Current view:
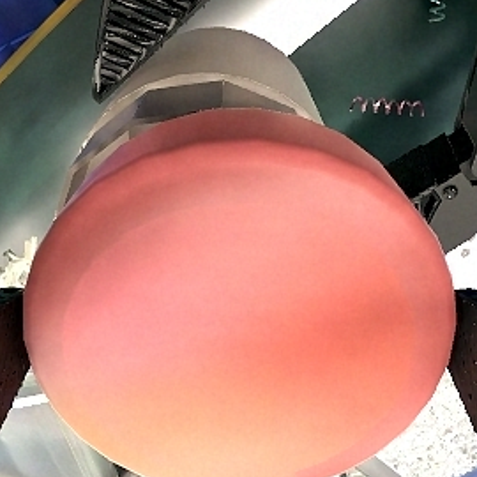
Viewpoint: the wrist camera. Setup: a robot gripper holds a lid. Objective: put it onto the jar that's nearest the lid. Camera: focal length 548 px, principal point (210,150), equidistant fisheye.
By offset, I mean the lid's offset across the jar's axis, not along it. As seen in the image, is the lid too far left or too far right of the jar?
Too far right
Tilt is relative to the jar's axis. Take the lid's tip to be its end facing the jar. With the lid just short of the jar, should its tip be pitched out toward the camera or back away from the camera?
Out toward the camera
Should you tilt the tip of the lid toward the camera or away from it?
toward
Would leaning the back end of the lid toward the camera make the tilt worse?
Yes
